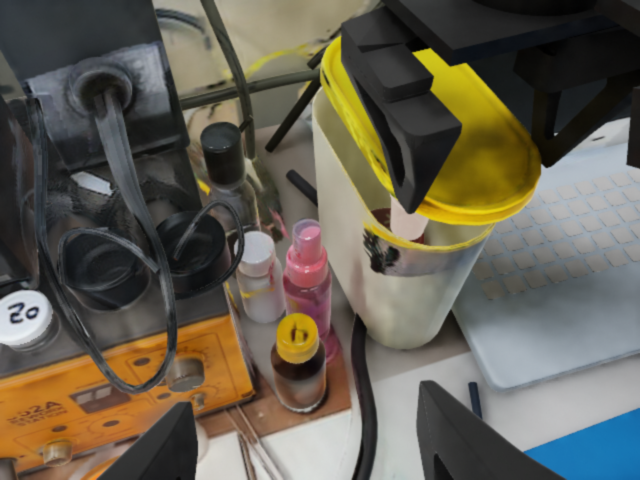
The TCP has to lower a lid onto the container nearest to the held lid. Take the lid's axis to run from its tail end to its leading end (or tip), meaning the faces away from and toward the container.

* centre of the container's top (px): [400, 147]
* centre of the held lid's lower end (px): [419, 117]
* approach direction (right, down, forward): [0.00, 0.59, 0.81]
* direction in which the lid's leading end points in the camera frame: [-0.02, 0.58, 0.82]
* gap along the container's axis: 2.45 cm
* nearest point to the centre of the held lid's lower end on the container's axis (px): [405, 116]
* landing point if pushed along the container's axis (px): [413, 147]
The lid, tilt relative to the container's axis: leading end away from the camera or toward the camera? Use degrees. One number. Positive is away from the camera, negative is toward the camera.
+0.5
